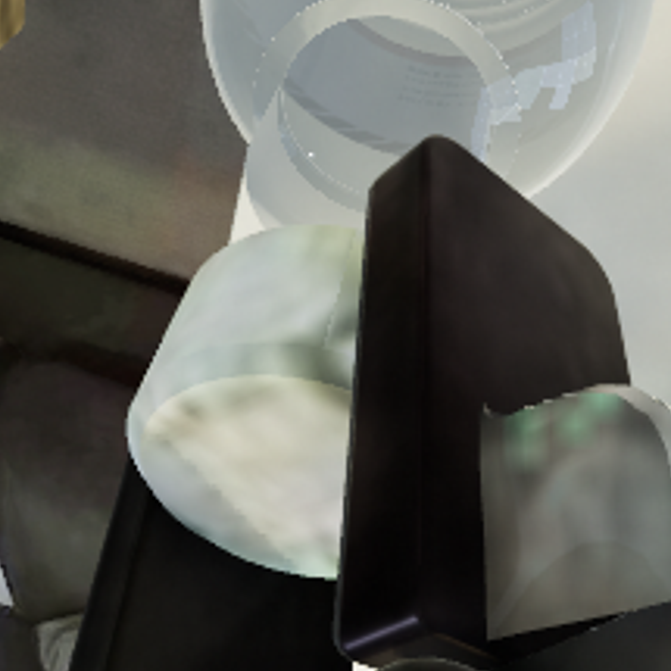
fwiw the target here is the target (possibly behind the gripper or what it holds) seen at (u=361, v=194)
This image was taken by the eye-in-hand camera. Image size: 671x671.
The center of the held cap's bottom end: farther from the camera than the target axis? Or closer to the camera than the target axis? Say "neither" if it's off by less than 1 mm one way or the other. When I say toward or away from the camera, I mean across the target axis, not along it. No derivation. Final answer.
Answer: farther
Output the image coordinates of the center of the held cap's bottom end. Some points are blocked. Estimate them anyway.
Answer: (338, 352)
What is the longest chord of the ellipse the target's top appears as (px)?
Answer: 244
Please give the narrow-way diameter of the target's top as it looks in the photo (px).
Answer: 197
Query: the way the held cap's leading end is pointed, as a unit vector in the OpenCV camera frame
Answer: [0.14, -0.66, 0.74]
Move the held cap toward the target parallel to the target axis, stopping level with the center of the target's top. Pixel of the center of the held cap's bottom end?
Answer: (376, 219)
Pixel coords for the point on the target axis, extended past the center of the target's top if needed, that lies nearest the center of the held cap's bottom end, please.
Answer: (319, 325)
